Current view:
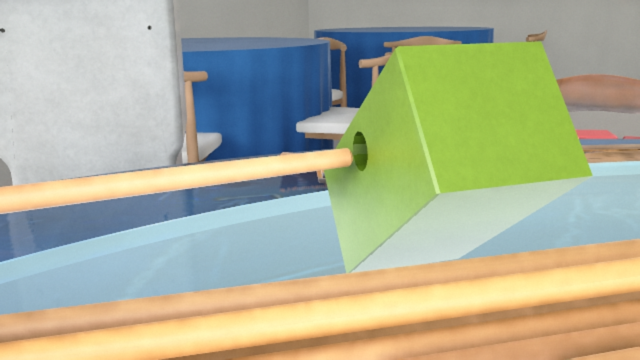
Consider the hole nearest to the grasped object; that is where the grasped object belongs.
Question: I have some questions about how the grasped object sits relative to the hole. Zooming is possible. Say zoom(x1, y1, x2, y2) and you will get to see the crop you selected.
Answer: zoom(260, 90, 420, 250)
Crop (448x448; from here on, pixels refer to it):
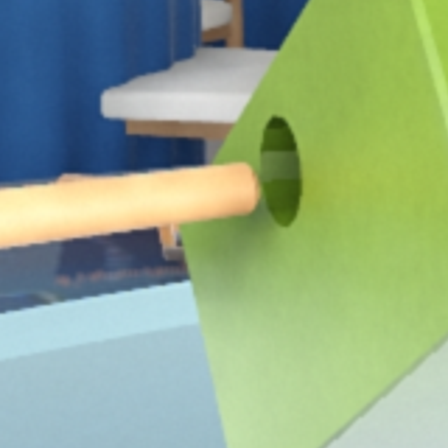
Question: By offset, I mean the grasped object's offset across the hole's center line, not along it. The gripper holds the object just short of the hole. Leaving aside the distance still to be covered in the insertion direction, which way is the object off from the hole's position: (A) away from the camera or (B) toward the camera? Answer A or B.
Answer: A
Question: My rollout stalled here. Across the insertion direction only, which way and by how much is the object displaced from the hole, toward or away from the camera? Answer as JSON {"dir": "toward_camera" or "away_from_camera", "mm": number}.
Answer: {"dir": "away_from_camera", "mm": 3.0}
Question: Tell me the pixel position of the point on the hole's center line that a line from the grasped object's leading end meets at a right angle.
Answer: (262, 173)
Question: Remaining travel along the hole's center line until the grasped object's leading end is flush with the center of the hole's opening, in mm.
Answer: 1.9 mm
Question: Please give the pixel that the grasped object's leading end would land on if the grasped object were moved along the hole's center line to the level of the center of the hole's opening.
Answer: (271, 185)
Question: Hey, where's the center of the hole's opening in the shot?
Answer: (280, 171)
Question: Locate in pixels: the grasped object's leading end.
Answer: (253, 187)
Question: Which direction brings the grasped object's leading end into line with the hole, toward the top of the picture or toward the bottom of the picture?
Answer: up
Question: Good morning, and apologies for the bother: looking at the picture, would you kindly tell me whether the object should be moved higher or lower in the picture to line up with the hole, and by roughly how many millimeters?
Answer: Higher, by 1.3 mm
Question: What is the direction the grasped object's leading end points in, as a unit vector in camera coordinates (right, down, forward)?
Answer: [0.95, -0.13, 0.29]
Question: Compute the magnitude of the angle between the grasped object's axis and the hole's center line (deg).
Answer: 2
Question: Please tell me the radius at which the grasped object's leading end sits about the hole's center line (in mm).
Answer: 3.3
